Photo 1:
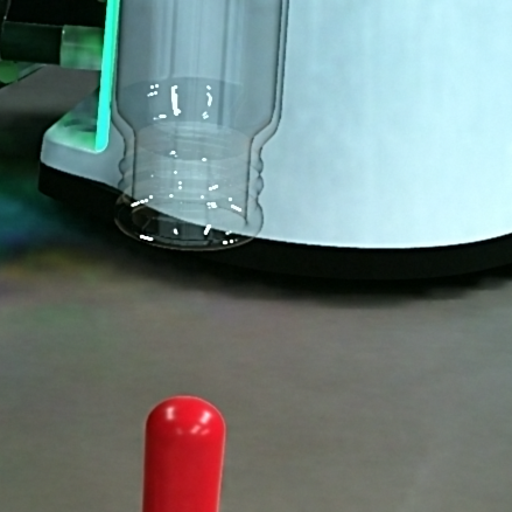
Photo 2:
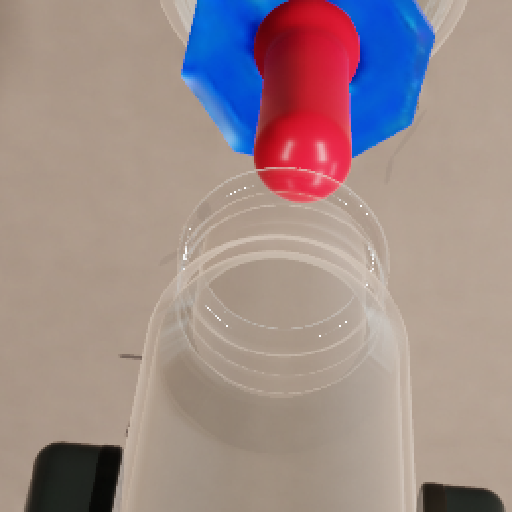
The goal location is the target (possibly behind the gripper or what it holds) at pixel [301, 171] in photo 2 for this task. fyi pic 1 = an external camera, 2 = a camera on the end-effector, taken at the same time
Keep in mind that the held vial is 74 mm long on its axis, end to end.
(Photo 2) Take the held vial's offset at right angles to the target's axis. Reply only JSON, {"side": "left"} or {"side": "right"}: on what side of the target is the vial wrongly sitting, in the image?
{"side": "left"}
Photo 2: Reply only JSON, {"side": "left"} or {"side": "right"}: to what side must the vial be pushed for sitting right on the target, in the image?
{"side": "right"}
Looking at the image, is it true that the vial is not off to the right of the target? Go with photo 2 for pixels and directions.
Yes
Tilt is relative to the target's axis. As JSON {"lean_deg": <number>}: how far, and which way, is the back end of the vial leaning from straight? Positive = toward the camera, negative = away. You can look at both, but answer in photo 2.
{"lean_deg": -3.4}
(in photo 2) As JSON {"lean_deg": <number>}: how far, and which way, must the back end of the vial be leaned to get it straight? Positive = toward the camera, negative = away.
{"lean_deg": 3.4}
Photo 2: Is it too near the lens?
Yes
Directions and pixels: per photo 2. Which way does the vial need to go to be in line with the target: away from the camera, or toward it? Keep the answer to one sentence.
It needs to go away from the camera.
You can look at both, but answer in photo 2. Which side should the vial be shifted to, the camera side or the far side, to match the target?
The far side, 2.9 mm.
